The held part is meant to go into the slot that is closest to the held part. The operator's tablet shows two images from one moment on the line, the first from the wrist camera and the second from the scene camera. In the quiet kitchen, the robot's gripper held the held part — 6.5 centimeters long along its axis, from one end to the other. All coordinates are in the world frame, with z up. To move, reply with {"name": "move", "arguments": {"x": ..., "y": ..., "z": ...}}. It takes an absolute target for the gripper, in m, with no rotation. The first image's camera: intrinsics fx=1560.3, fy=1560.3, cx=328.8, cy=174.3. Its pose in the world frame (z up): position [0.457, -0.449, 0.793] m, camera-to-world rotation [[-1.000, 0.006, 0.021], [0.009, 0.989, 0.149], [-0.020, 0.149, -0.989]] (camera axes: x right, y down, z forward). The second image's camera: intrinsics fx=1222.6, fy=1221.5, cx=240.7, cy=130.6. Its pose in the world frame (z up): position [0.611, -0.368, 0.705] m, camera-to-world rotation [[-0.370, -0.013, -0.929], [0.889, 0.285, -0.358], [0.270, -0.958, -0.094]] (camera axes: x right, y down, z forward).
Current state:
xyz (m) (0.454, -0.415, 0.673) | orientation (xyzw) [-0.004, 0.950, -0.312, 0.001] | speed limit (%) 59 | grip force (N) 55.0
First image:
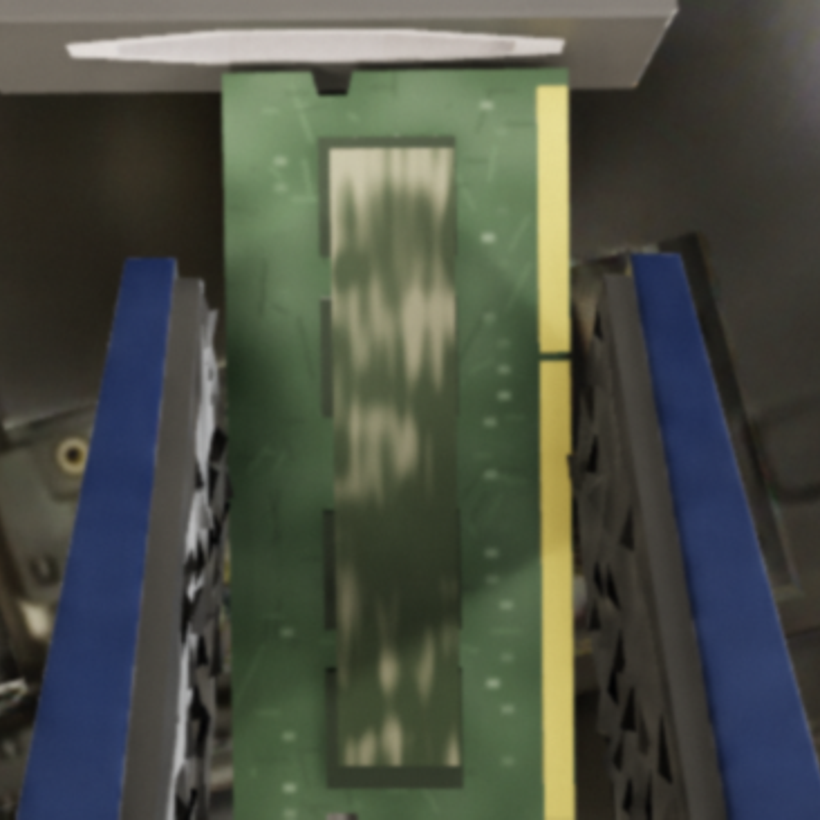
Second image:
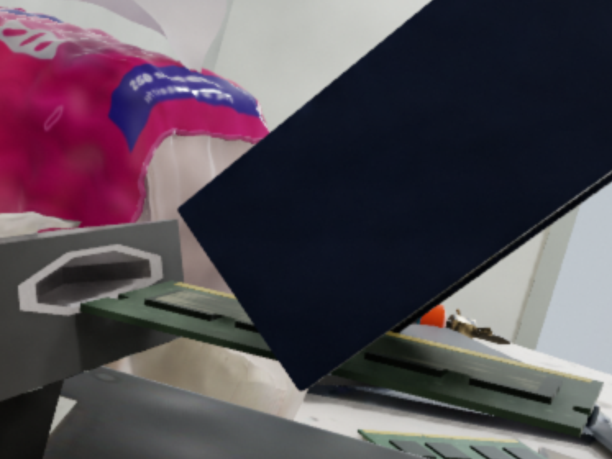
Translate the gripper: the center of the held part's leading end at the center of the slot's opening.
{"name": "move", "arguments": {"x": 0.461, "y": -0.417, "z": 0.676}}
